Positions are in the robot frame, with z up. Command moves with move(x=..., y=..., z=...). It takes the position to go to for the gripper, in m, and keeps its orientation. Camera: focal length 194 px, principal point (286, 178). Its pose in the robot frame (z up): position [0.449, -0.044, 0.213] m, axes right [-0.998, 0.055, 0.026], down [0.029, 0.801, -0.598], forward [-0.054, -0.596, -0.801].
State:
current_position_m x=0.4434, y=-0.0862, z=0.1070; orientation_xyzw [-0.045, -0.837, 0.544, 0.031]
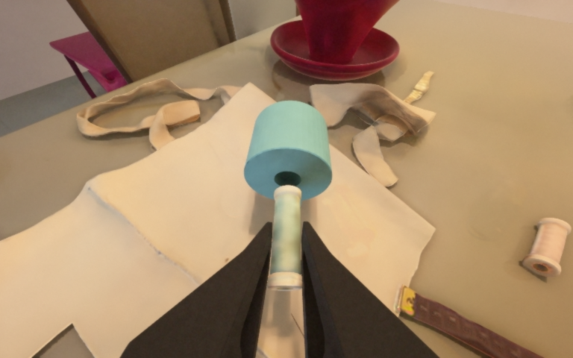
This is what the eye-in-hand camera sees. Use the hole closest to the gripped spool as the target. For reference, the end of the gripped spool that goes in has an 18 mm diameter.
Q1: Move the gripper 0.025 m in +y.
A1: move(x=0.4434, y=-0.0612, z=0.1070)
